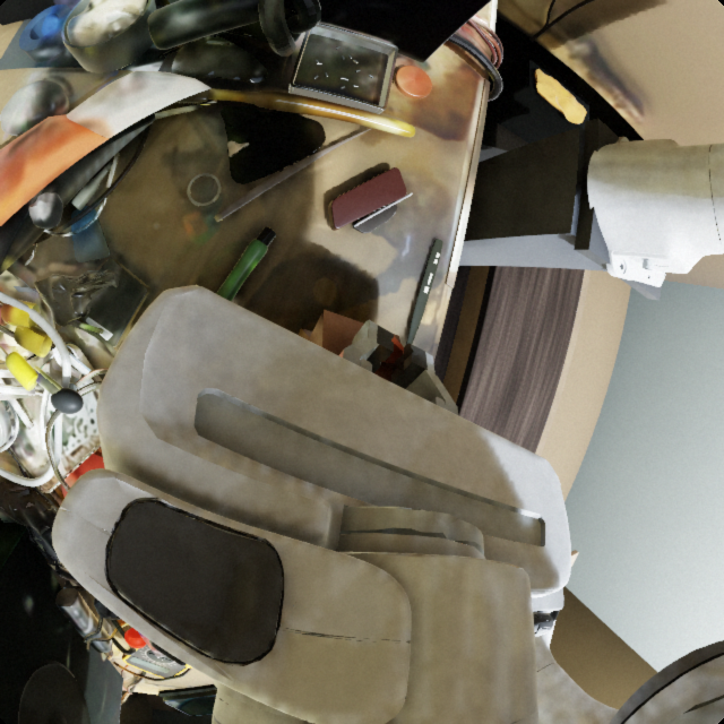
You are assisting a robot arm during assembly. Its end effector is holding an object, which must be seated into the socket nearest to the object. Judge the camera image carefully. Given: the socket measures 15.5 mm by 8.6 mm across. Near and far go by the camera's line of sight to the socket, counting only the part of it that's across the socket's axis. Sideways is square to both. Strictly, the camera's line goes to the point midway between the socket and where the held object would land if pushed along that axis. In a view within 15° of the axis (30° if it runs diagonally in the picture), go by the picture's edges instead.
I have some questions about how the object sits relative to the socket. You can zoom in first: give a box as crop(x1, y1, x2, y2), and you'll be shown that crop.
crop(320, 300, 440, 420)
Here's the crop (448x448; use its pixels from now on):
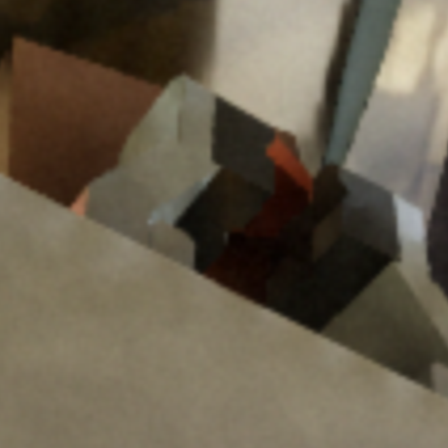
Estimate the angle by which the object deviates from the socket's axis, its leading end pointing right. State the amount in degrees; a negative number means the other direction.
-2
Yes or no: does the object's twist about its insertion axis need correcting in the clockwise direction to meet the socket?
No
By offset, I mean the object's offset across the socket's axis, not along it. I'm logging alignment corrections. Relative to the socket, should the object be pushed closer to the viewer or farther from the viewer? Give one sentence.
It should be pushed closer to the viewer.
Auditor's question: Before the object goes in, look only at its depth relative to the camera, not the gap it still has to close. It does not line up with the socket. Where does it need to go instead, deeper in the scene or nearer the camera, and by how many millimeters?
Nearer the camera, 1.9 mm
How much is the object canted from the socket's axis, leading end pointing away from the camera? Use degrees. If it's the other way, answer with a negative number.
0
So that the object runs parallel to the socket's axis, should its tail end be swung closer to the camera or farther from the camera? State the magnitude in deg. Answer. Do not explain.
0°
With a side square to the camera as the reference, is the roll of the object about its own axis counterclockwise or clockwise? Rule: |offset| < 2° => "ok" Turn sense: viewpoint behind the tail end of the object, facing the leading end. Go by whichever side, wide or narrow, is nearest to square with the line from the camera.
Counterclockwise
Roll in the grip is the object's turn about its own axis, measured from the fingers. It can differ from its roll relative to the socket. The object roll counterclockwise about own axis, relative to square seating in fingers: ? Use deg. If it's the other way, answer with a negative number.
-1
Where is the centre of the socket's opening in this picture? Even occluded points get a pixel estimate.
[255, 257]
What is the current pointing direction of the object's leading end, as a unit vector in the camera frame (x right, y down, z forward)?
[-0.46, 0.63, 0.62]
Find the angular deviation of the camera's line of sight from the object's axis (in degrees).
55°
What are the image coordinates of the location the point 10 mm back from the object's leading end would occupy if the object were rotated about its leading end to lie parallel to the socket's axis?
[273, 166]
